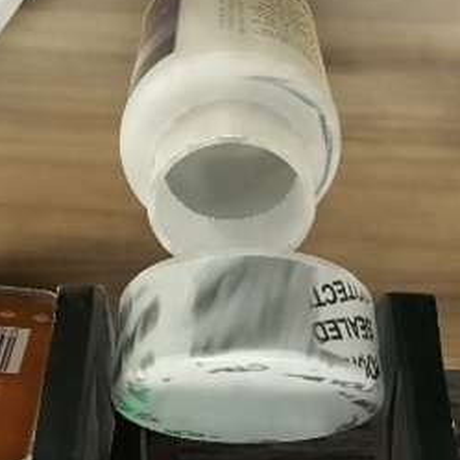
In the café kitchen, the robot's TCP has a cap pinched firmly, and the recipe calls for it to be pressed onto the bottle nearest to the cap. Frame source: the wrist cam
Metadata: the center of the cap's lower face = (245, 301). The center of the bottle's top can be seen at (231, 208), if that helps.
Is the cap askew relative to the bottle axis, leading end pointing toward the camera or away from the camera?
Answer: toward

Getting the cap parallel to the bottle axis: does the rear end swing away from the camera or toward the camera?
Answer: toward

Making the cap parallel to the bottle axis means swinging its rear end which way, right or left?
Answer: right

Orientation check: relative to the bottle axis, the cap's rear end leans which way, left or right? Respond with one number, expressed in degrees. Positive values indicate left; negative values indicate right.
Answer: 2

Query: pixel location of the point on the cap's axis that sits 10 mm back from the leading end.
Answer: (245, 364)

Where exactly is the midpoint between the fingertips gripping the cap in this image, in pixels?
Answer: (245, 300)

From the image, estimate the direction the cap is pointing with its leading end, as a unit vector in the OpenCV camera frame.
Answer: [0.01, -0.79, 0.61]

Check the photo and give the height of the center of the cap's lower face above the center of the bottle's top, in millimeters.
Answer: 25.5

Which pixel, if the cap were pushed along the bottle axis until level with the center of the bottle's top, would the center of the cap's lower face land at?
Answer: (242, 205)

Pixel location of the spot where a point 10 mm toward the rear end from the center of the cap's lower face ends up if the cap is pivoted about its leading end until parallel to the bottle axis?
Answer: (247, 348)

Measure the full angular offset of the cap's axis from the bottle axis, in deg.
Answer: 24
